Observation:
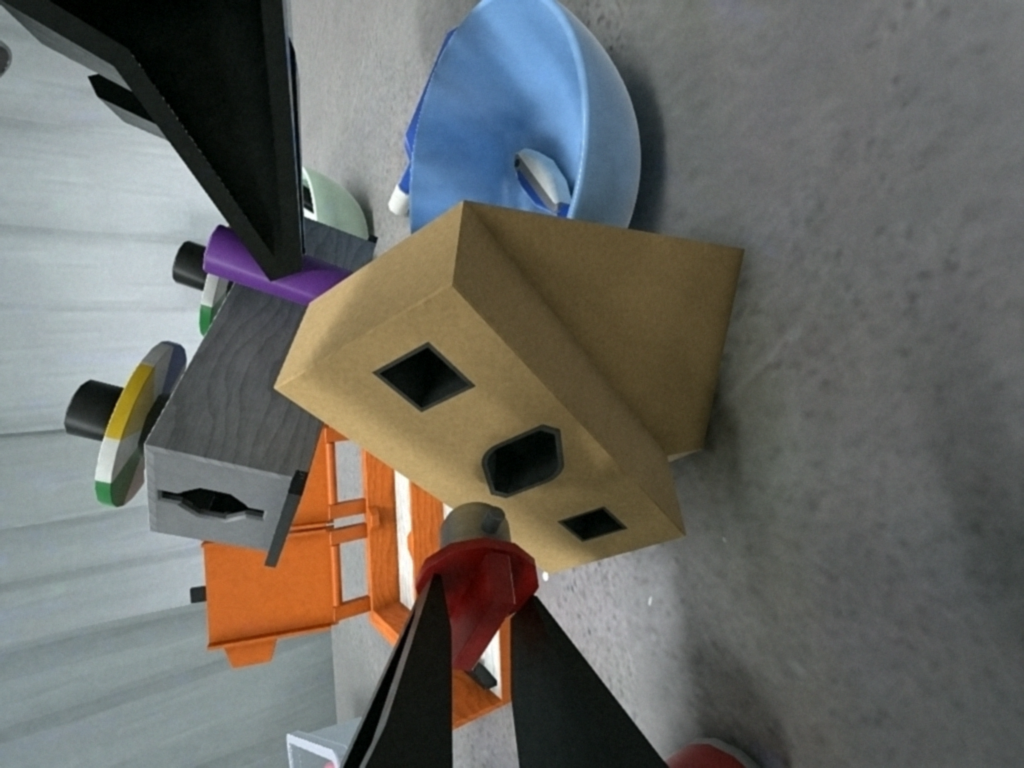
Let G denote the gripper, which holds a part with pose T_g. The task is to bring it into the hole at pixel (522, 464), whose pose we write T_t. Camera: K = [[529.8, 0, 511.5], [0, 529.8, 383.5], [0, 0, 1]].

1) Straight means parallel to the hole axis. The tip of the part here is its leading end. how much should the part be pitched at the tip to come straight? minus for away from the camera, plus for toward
+14°
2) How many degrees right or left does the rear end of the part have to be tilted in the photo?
6° left.
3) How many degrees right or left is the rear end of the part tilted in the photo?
6° right.
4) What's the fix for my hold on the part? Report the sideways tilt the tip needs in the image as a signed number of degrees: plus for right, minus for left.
6°
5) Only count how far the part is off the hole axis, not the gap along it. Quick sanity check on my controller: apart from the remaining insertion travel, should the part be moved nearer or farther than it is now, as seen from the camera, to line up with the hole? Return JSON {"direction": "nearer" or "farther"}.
{"direction": "nearer"}
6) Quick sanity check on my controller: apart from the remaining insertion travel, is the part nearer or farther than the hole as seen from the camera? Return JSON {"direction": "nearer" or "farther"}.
{"direction": "farther"}
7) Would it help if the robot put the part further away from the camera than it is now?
No
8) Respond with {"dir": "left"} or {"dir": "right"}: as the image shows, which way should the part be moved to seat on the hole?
{"dir": "right"}
